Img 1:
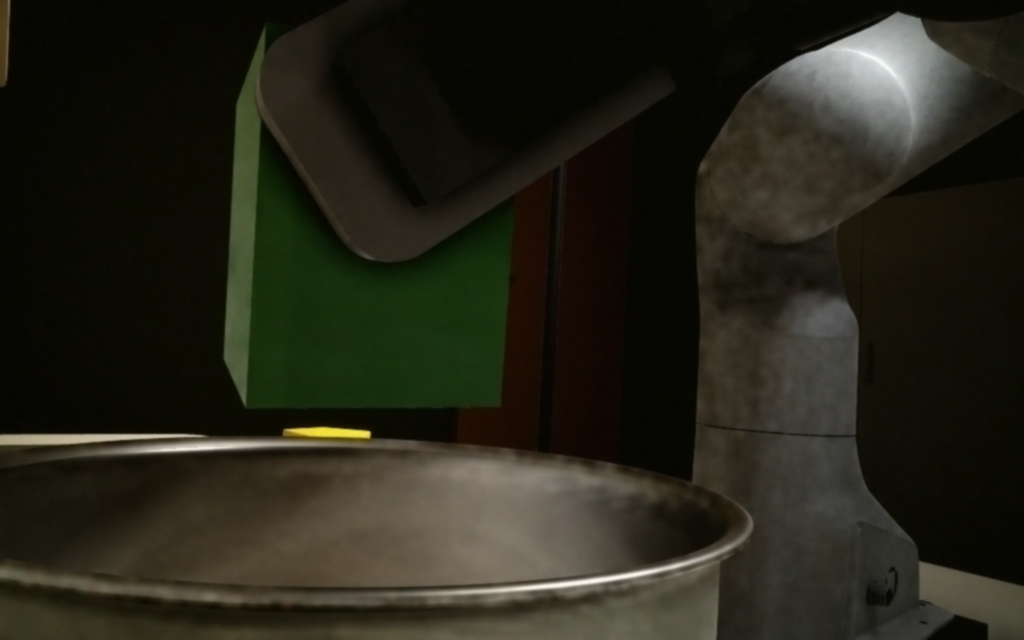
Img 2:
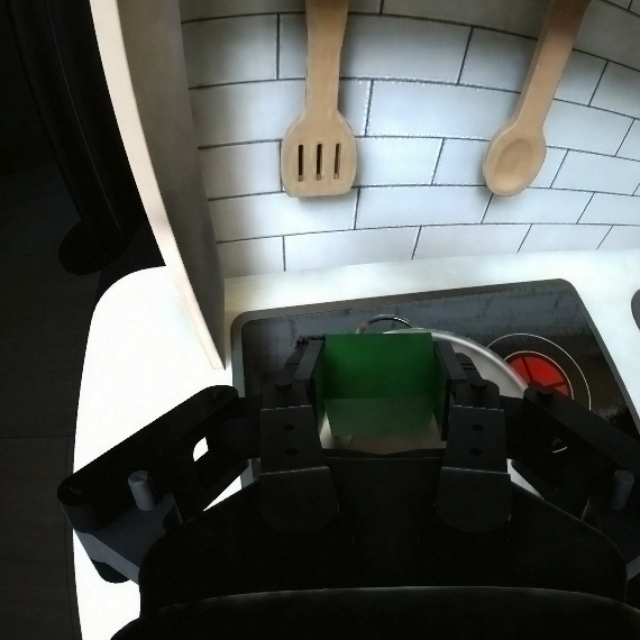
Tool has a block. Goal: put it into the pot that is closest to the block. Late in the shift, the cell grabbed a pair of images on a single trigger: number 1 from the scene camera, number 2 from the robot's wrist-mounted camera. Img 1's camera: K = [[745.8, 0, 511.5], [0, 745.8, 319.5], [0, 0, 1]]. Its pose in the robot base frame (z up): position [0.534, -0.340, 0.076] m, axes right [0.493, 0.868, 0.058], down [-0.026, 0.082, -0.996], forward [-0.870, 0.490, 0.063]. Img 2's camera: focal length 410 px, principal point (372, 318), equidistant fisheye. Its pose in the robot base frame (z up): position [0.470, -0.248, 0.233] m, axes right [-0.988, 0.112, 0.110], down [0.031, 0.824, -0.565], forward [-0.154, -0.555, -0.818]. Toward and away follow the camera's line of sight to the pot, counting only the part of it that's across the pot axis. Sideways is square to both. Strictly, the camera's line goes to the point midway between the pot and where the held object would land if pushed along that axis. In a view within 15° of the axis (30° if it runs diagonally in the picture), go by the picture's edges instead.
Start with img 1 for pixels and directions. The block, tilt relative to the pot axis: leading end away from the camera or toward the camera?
away
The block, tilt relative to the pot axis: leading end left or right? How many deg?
right, 1 degree
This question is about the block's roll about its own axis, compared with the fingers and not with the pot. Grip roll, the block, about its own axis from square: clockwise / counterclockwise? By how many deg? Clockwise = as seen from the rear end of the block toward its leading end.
counterclockwise, 2 degrees
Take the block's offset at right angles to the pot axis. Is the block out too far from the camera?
No
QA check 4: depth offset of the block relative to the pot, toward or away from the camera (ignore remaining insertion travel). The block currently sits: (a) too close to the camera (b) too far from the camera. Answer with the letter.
a
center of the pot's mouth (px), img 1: (358, 477)
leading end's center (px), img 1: (343, 379)
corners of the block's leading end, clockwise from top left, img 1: (223, 358), (402, 362), (500, 407), (245, 408)
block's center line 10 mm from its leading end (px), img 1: (348, 299)
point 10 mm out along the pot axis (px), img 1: (362, 415)
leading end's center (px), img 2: (378, 406)
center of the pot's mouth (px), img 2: (433, 438)
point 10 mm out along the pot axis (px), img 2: (439, 431)
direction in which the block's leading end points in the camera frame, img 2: [0.00, 0.60, 0.80]
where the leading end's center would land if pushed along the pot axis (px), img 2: (374, 420)
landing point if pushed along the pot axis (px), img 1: (334, 512)
